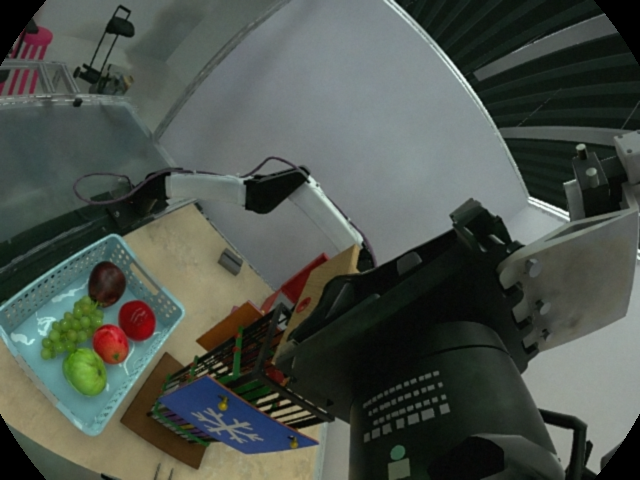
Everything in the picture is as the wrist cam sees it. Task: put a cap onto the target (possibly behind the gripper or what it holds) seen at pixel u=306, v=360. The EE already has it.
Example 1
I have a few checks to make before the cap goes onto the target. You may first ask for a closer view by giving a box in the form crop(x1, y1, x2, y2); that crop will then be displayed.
crop(180, 190, 460, 470)
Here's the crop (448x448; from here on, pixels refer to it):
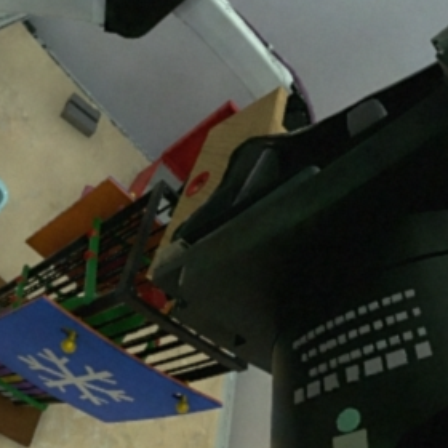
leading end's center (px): (249, 248)
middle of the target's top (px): (202, 273)
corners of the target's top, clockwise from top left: (162, 177), (253, 258), (248, 370), (122, 292)
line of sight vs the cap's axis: 52 degrees
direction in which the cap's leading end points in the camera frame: [-0.71, 0.50, 0.50]
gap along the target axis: 37.7 mm
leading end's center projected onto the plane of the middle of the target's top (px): (201, 272)
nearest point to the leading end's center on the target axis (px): (250, 249)
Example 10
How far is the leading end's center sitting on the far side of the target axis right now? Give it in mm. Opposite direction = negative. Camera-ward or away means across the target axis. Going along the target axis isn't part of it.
-0.4
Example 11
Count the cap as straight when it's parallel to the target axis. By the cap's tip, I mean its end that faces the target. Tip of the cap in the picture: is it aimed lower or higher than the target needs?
higher
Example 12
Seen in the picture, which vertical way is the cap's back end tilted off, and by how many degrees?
Down, 7°
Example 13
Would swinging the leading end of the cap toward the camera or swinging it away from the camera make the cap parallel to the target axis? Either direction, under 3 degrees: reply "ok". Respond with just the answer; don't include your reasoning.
toward
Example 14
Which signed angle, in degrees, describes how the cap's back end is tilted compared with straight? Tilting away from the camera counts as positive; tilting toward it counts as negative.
-10°
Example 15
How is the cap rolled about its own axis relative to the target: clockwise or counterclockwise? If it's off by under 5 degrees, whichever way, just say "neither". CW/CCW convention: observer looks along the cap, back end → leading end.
neither
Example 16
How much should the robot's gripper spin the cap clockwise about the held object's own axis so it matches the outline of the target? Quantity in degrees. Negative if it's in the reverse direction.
0
